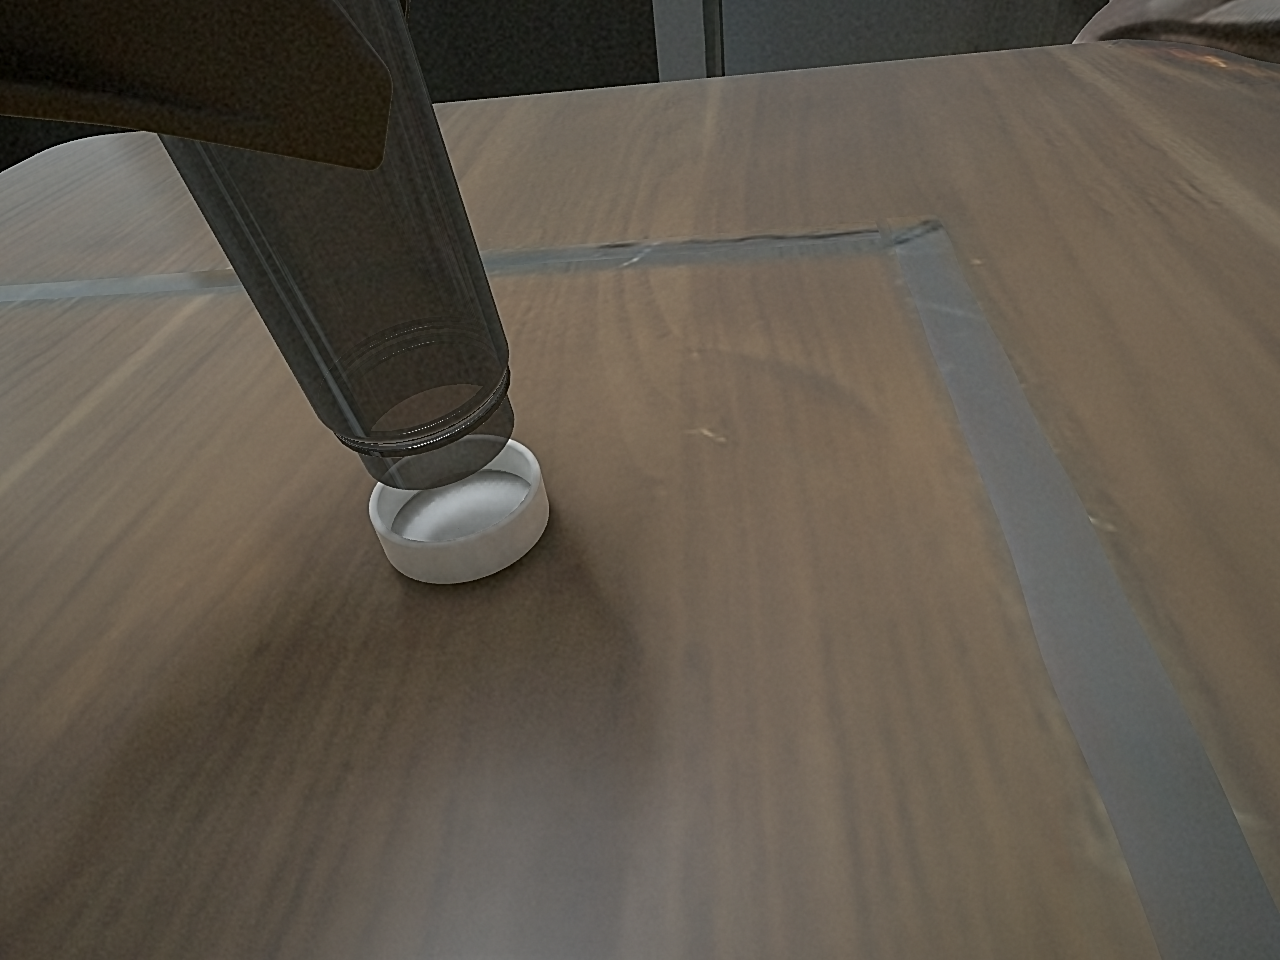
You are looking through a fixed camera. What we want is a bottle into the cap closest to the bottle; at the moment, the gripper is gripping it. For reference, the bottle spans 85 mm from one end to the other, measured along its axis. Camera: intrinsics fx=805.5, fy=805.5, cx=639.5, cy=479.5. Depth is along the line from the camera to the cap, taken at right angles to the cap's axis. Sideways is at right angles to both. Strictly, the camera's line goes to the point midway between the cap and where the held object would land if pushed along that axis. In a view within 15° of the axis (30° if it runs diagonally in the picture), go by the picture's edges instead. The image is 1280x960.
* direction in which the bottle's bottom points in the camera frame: [0.14, 0.69, 0.71]
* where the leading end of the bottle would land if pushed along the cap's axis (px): [456, 485]
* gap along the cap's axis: 13.2 mm
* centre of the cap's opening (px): [454, 485]
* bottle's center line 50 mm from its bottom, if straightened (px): [352, 177]
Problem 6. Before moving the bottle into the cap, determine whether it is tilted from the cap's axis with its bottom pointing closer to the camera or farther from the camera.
farther
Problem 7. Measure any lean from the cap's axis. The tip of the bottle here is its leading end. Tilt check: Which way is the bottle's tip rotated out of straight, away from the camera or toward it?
The tip is rotated 5° away from the camera.
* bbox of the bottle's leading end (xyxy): [363, 384, 514, 490]
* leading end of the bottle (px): [438, 433]
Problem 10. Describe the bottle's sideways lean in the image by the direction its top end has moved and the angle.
Left, 4°
